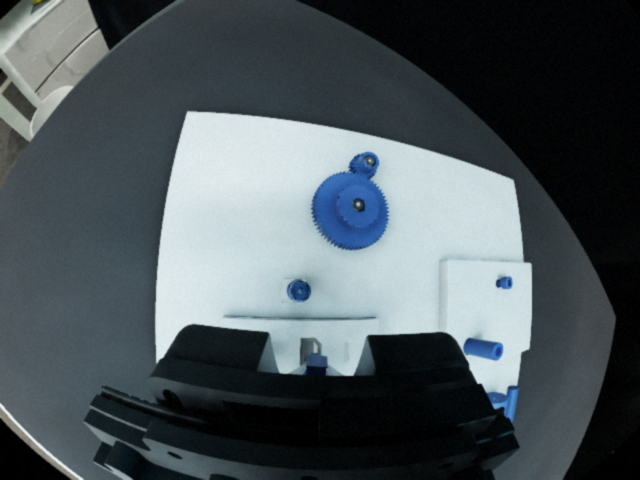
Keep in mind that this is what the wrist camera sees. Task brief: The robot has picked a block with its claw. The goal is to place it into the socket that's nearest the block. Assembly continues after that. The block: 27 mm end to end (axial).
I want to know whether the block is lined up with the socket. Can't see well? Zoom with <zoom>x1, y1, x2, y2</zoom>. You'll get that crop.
<zoom>260, 310, 360, 410</zoom>
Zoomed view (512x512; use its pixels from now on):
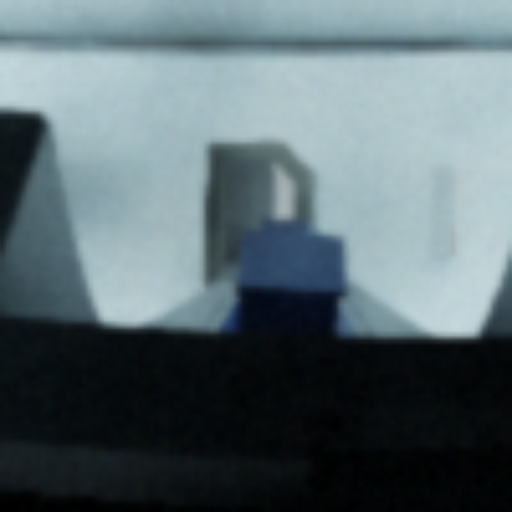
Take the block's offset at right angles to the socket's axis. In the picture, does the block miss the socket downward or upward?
It misses downward in the picture.
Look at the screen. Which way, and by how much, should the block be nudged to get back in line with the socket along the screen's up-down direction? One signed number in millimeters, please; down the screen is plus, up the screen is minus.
-4 mm
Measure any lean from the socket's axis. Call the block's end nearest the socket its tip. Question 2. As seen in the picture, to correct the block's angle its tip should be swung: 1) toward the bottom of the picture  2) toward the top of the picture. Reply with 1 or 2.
1
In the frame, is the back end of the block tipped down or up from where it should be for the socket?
down
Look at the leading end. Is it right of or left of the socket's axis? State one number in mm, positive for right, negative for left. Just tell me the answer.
0
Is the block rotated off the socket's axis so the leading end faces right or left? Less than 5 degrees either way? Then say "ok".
right
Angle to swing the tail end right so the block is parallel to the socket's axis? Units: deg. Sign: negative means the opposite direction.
+15
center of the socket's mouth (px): [259, 224]
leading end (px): [289, 277]
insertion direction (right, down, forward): [-0.26, 0.16, 0.95]
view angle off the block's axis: 24 degrees
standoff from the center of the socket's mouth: 15 mm
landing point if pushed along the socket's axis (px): [263, 248]
